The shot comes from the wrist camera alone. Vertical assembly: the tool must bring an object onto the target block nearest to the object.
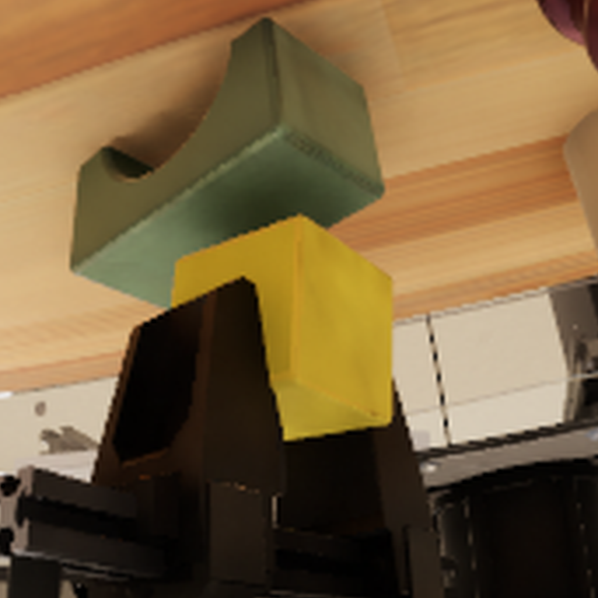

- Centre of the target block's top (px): (217, 239)
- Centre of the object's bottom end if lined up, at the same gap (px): (218, 278)
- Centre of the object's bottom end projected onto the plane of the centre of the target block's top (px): (282, 227)
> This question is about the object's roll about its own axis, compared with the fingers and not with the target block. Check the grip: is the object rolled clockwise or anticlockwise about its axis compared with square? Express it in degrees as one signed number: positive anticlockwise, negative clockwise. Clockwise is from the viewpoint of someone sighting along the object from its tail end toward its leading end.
-2
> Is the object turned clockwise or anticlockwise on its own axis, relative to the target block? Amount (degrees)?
Clockwise, 5°
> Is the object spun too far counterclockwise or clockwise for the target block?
Clockwise
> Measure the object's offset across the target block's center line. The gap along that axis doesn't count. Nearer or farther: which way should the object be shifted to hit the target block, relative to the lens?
Farther
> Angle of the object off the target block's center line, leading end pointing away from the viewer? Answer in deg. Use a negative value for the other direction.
-4
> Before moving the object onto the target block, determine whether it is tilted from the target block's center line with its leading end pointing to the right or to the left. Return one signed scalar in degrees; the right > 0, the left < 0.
7
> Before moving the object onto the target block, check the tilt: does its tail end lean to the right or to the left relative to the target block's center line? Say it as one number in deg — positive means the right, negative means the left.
-7
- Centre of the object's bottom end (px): (286, 266)
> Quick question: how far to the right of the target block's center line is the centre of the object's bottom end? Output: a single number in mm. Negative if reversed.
12.6
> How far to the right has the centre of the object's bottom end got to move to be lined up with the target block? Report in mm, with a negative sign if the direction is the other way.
-12.6
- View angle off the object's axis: 63°
